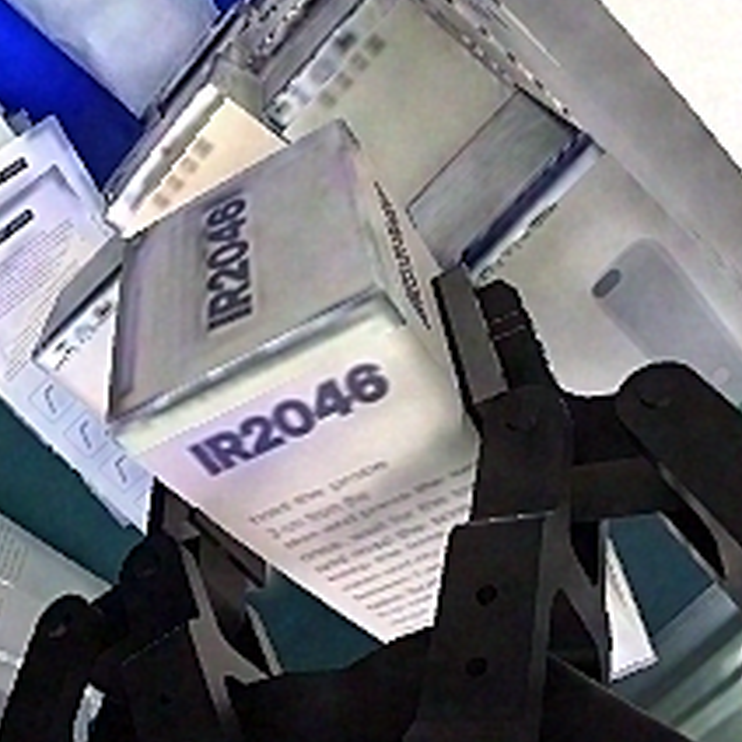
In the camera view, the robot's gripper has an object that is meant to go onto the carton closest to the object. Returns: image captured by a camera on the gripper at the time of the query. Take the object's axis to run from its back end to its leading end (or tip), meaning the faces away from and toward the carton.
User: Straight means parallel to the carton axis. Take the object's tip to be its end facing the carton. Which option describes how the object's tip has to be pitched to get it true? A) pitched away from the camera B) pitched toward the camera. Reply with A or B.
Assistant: A
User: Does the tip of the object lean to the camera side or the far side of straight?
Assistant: It leans to the camera side, by 15.3°.
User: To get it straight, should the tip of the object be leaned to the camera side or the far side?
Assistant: Lean it 15.3° to the far side.
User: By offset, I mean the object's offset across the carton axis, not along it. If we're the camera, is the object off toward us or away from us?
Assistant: away from us
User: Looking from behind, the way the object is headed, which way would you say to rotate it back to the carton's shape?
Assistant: Counterclockwise.
